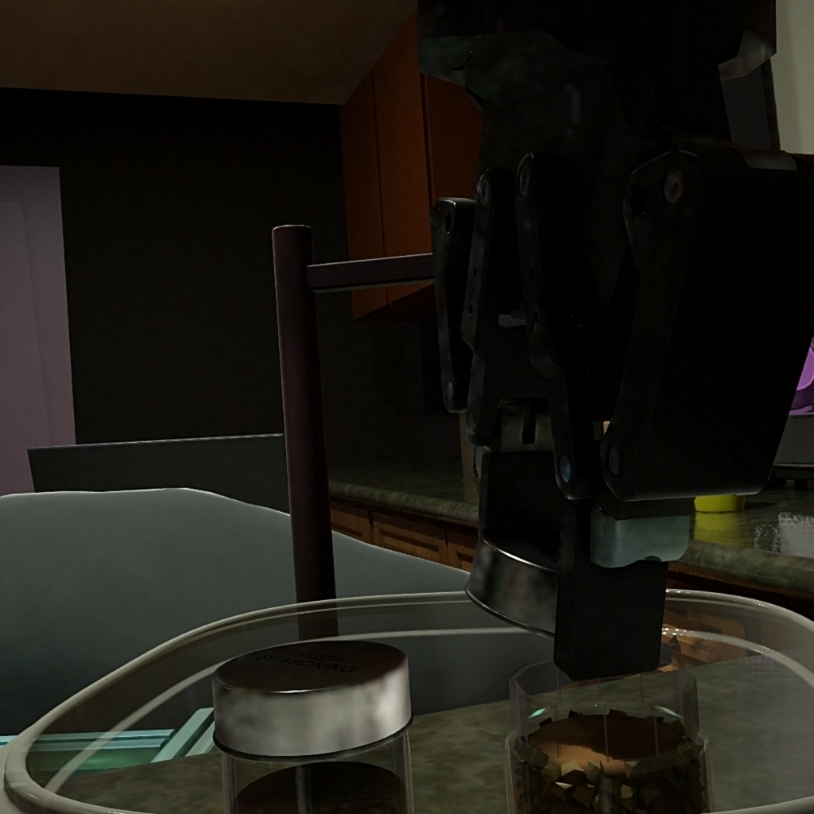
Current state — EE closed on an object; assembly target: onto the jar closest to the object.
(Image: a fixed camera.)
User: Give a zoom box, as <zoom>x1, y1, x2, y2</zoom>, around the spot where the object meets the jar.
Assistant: <zoom>364, 364, 814, 814</zoom>
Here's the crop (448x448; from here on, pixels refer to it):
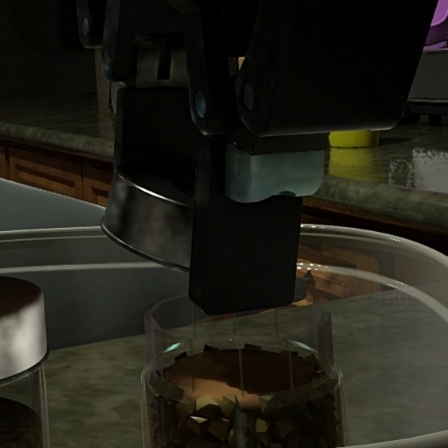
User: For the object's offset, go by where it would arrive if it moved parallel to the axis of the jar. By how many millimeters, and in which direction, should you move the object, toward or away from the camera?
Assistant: 22.9 mm toward the camera
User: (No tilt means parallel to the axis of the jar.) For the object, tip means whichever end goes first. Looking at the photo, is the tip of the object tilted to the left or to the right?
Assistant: To the left.
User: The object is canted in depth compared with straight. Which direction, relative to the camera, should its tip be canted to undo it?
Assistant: Toward the camera
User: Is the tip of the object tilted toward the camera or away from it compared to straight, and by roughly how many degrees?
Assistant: Away from the camera, 4°
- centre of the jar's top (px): (235, 312)
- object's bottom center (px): (192, 247)
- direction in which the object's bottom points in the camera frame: [-0.21, 0.97, 0.10]
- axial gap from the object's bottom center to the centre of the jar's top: 8.7 mm
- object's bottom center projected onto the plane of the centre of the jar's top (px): (195, 284)
